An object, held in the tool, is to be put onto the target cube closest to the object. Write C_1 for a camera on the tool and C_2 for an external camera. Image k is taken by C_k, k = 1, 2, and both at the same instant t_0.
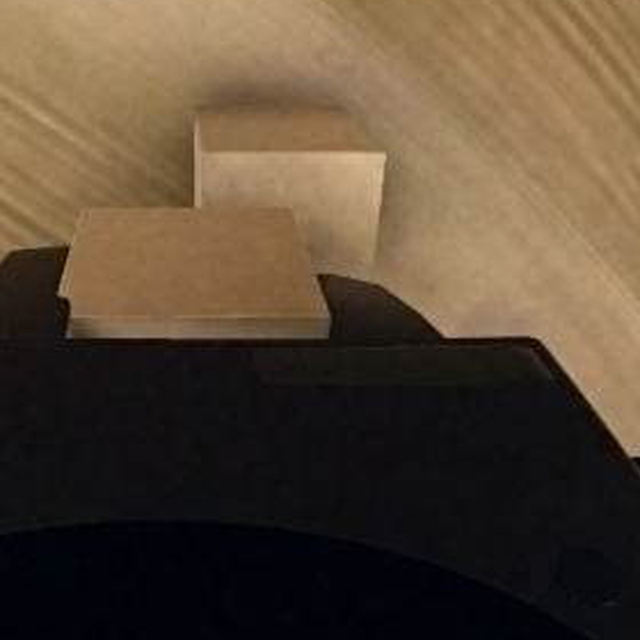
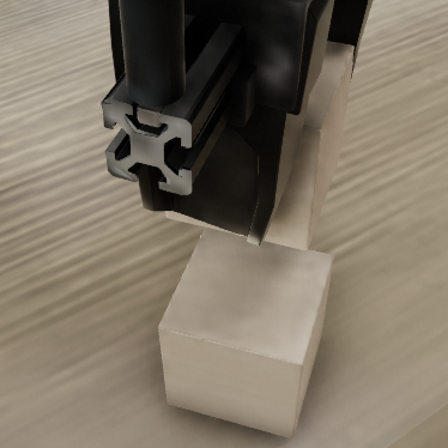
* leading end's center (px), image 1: x=186, y=297
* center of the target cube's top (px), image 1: x=291, y=237
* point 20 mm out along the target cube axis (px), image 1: x=314, y=301
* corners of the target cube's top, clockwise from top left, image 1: x=200, y=151, x=387, y=152, x=368, y=313, x=200, y=317
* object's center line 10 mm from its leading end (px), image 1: x=187, y=335
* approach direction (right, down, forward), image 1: [-0.02, -0.50, 0.87]
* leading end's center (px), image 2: x=256, y=187
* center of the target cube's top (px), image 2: x=249, y=289
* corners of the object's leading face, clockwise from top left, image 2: x=213, y=133, x=339, y=159, x=307, y=252, x=165, y=218
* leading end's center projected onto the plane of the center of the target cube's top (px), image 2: x=254, y=227
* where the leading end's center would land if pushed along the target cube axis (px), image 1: x=184, y=261

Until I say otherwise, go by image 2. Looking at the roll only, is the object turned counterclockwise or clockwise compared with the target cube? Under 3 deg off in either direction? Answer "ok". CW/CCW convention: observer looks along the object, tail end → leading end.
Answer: ok

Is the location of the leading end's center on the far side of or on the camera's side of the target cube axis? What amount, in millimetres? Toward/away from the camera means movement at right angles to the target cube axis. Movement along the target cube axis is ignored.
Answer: 17.3 mm to the far side

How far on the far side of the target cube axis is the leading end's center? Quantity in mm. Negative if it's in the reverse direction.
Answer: +17.3

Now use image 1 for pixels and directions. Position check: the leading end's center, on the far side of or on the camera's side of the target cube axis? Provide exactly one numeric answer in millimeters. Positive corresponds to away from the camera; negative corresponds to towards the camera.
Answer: +0.3

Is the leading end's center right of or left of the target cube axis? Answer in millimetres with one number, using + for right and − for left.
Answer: -17.4
